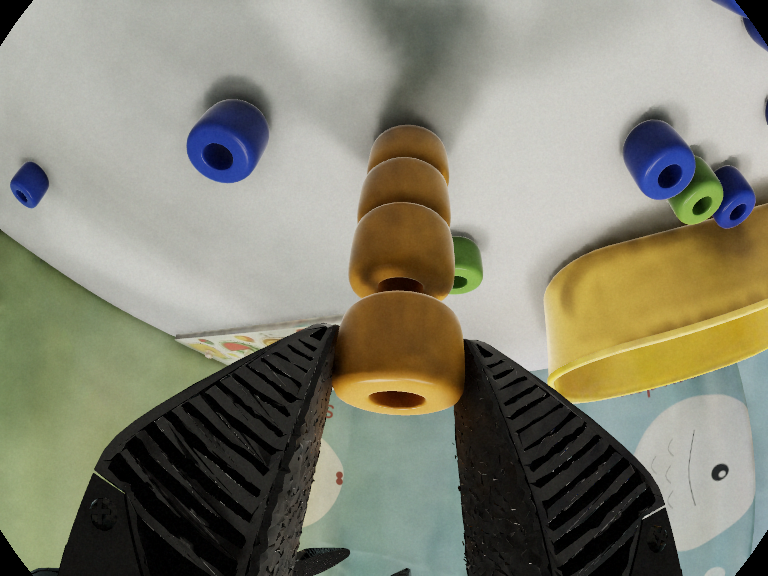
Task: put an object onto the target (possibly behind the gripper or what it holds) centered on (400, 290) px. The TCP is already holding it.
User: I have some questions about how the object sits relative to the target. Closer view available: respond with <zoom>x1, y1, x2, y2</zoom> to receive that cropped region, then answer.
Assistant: <zoom>320, 200, 560, 440</zoom>
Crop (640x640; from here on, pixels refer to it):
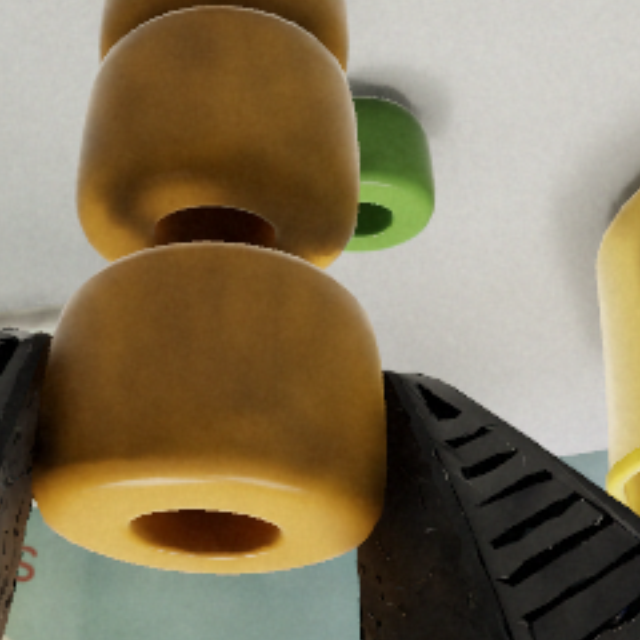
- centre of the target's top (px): [214, 240]
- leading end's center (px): [217, 325]
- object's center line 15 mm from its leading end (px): [208, 486]
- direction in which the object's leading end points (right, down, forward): [0.08, -0.79, 0.61]
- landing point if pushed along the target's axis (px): [221, 229]
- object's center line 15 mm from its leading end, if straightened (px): [207, 493]
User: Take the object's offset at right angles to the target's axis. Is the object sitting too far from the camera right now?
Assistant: No
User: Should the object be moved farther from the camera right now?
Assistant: Yes
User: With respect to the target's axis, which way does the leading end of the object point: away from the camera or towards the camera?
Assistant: away
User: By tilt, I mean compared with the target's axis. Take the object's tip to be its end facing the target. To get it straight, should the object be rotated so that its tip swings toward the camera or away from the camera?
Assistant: Toward the camera
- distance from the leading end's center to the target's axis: 2.3 mm
